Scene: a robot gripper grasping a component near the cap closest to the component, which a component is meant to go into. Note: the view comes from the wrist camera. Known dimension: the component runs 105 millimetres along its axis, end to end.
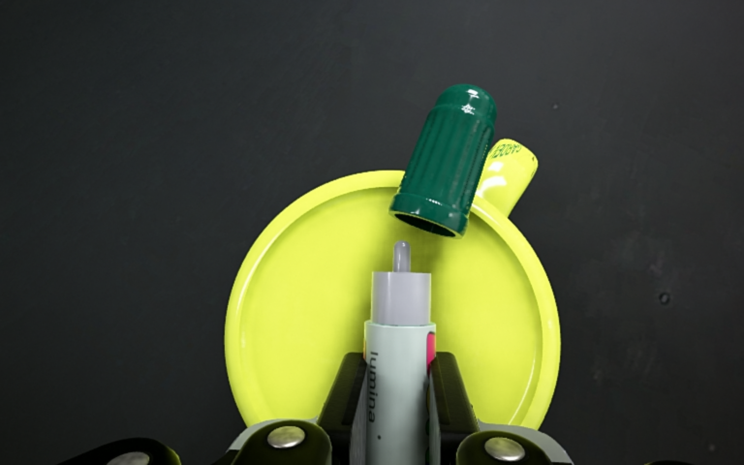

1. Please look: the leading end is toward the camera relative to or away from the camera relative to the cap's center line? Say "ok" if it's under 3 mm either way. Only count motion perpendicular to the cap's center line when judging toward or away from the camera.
ok
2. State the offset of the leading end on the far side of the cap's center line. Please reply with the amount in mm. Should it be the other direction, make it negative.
0.6
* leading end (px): (402, 240)
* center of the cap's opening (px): (424, 225)
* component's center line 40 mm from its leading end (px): (399, 419)
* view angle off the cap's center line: 81 degrees
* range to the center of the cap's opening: 9.6 cm
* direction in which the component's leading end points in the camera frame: [0.02, -0.99, 0.11]
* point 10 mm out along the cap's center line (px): (410, 266)
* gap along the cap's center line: 4.9 mm
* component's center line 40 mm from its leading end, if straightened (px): (341, 407)
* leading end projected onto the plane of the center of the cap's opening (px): (409, 220)
